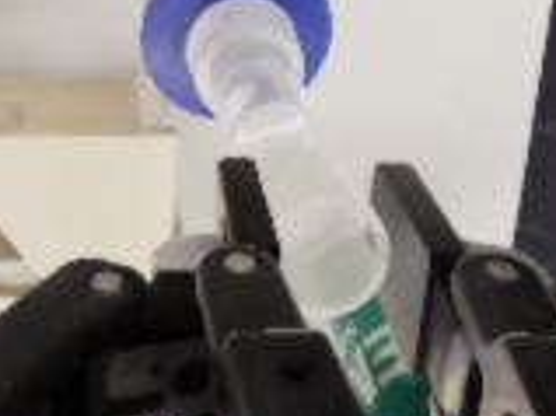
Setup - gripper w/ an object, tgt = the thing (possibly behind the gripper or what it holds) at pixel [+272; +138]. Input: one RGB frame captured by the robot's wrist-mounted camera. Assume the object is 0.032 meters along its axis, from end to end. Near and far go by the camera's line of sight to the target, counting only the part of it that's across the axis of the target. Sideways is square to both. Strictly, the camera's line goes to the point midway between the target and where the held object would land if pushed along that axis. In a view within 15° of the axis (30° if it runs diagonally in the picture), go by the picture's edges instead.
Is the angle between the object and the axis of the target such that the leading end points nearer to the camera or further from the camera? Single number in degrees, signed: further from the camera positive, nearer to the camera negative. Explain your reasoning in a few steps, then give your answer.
If it were straight, the object would be seen about 38° from end-on
It's seen about 20° from end-on
Its rear end leans 38 - 20 = 18° nearer to the camera, so its leading end points further from the camera
So: +18
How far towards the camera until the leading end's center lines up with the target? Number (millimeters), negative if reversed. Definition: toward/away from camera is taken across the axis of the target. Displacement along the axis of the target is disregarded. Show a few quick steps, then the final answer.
Leading end at (294, 202), target at (272, 138)
Gap along the axis ≈ 12.5 mm
Pushed straight on, it lands at (282, 168)
Its miss has a component of 31.6 px further from the camera
Scale that way ≈ 3.83 px/mm
Offset = 31.6 / 3.83 = 8.3 mm
So: +8.3
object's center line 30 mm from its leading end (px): (323, 254)
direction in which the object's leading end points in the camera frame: [-0.02, -0.22, 0.97]
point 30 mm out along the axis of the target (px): (303, 223)
